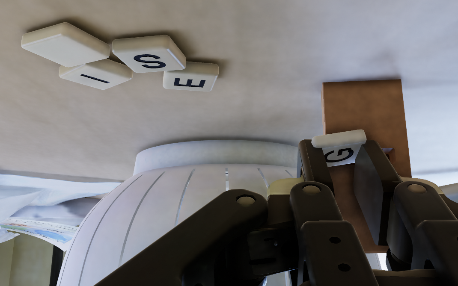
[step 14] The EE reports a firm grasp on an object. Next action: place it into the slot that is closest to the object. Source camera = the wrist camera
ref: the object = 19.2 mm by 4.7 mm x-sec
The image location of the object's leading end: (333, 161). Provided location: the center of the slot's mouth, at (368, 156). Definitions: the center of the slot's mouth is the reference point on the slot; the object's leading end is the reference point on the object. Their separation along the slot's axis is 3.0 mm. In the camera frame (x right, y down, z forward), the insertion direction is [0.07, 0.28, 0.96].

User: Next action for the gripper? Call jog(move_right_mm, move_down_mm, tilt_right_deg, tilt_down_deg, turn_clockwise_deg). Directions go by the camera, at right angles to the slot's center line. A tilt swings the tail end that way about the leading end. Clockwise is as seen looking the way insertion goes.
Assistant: jog(14.0, -2.3, -3, 15, 9)
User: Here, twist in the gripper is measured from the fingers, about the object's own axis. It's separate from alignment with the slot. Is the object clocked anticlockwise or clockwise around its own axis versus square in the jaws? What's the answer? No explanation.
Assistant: anticlockwise
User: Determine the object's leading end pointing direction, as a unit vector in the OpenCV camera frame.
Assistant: [0.01, 0.52, 0.85]
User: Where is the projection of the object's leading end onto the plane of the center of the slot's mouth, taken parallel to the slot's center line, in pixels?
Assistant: (332, 162)
